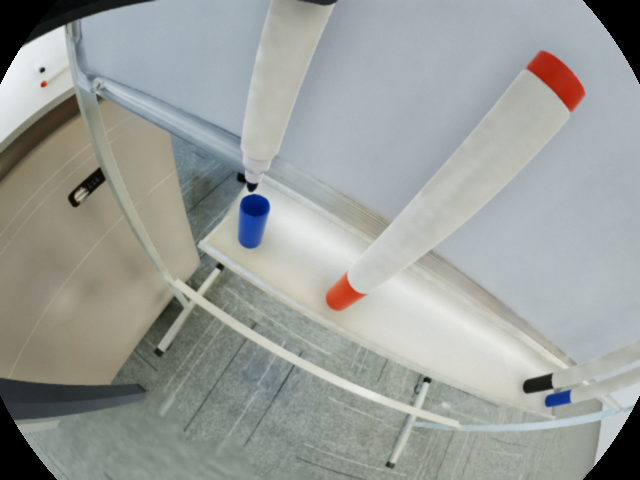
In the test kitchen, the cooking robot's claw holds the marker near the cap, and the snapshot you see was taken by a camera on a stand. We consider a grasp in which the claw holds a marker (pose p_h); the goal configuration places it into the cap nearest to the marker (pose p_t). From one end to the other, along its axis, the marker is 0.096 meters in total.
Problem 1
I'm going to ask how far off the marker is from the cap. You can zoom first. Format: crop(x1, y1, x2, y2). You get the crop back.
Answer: crop(180, 100, 330, 250)
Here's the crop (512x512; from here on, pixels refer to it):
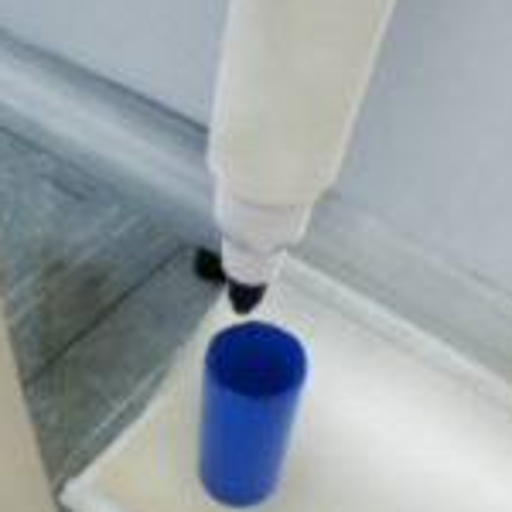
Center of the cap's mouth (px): (255, 360)
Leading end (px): (241, 311)
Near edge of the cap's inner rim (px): (251, 397)
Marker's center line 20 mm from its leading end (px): (271, 164)
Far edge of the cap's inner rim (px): (259, 325)
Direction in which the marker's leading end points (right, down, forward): [-0.34, 0.45, 0.83]
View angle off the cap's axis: 37 deg
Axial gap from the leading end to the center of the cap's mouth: 2 mm
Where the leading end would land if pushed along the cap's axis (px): (240, 324)
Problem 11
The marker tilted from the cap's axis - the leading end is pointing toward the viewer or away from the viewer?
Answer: Away
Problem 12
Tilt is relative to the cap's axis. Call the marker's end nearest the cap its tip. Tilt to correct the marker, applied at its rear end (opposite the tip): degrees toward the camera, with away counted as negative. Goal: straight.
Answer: -3°
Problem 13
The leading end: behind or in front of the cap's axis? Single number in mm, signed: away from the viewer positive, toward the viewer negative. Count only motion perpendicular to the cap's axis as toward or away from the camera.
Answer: 4
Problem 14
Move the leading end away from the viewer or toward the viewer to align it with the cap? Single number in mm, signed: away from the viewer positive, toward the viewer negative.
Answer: -4
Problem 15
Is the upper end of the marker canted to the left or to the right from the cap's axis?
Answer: Right
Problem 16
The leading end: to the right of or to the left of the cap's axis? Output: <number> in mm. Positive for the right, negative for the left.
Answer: -2
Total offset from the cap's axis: 5 mm
